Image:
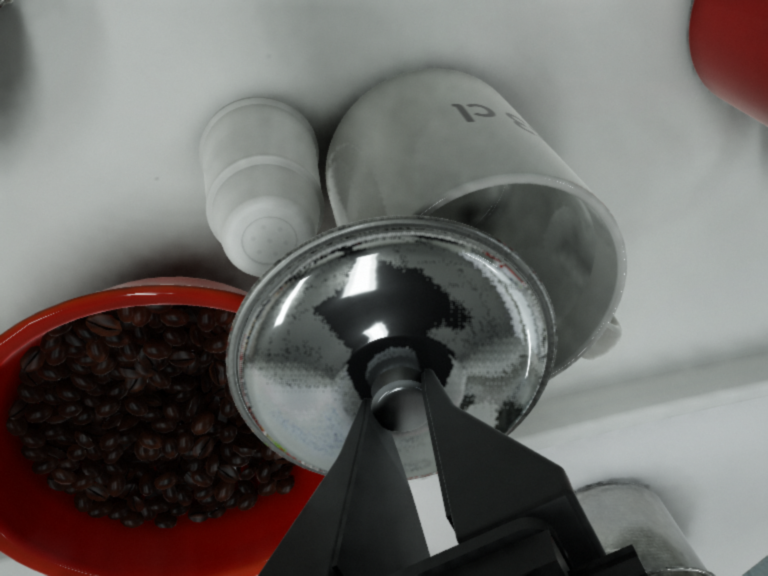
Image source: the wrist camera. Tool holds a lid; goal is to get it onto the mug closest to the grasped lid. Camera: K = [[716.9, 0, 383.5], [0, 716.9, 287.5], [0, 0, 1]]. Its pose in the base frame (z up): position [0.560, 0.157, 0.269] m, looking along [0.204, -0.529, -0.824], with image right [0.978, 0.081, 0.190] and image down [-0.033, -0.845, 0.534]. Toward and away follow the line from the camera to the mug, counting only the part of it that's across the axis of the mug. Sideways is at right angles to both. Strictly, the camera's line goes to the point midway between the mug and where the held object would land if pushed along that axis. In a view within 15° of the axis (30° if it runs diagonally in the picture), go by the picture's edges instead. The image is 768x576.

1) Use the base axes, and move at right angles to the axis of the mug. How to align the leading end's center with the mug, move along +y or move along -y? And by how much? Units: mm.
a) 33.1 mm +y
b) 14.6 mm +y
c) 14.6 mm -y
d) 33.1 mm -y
b
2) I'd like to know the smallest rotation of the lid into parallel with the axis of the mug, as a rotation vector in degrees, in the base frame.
[0, 5, 0]
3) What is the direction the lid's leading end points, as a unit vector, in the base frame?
[0.08, 0.00, -1.00]
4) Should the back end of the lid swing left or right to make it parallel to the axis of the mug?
right
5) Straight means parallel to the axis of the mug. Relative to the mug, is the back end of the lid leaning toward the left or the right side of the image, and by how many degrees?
Toward the left side, 4.2 degrees
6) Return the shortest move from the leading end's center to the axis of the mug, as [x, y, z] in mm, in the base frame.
[32.3, 14.6, 0.0]
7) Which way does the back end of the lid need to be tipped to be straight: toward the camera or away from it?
The back end needs to be tipped away from the camera.
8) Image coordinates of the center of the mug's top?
(500, 300)
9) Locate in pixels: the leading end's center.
(394, 361)
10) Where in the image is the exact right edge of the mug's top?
(627, 243)
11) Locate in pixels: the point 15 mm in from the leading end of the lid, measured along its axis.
(401, 396)
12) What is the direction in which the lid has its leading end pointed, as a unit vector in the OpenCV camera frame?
[-0.11, -0.53, 0.84]
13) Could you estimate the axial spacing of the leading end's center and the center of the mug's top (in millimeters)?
7.9
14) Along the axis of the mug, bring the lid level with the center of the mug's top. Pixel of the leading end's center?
(389, 345)
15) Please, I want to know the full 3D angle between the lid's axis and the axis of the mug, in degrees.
4.8
